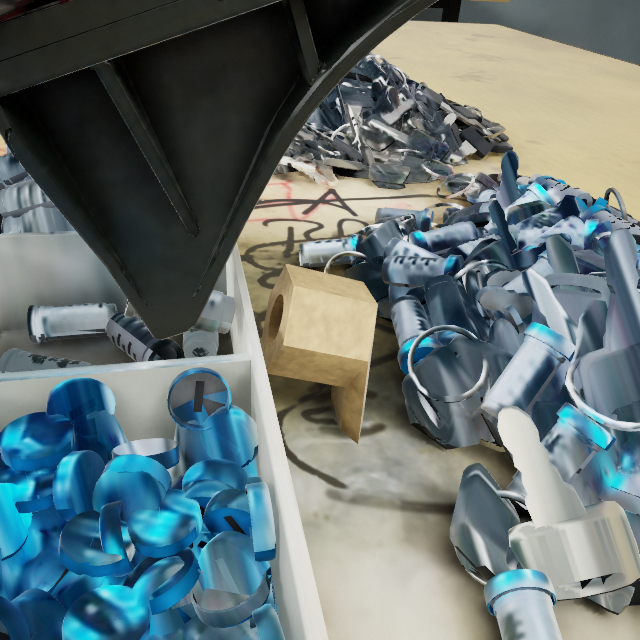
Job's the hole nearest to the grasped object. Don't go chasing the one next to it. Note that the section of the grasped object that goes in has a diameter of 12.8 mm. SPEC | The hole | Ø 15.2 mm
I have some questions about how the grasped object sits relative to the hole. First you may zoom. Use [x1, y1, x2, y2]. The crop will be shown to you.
[190, 270, 310, 390]
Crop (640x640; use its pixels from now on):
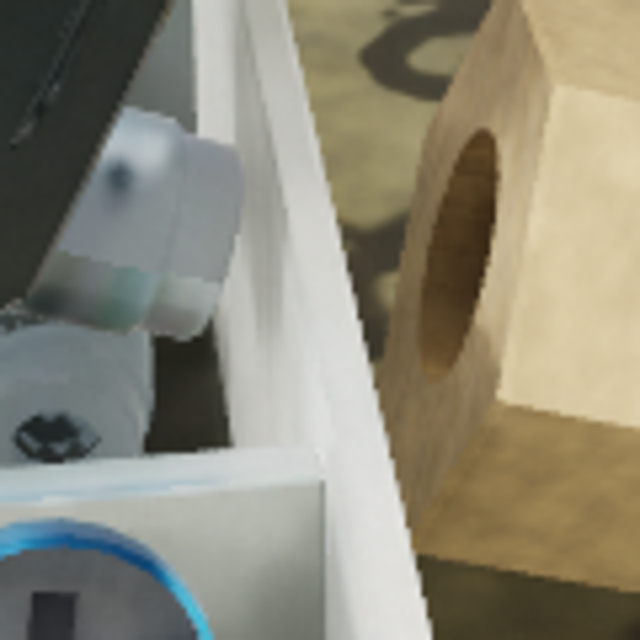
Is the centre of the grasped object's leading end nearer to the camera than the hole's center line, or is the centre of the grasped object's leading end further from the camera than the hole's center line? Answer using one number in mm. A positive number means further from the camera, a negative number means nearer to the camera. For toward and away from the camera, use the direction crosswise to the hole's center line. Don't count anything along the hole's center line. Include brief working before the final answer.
Leading end at (215, 244), hole at (457, 255)
Gap along the axis ≈ 13.1 mm
Pushed straight in, it lands at (433, 288)
Its miss has a component of 17.5 px further from the camera
Scale that way ≈ 3.94 px/mm
Offset = 17.5 / 3.94 = 4.4 mm
So: 4.4
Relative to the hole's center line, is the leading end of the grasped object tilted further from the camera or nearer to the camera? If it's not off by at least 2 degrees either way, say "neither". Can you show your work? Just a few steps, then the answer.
If it were straight, the grasped object would be seen about 81° from end-on
It's seen about 78° from end-on
Its back end leans 81 - 78 = 3° nearer to the camera, so its leading end points further from the camera
So: Further
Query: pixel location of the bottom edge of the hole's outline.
(430, 386)
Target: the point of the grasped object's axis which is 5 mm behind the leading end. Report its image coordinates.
(130, 223)
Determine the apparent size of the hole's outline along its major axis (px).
263 px
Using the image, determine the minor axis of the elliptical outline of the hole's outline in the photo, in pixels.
62 px
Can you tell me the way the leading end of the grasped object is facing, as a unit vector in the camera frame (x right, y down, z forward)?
[0.91, 0.23, 0.35]
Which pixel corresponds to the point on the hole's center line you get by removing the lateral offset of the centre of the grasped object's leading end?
(235, 209)
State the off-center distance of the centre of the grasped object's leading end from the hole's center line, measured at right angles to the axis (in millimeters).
4.9 mm
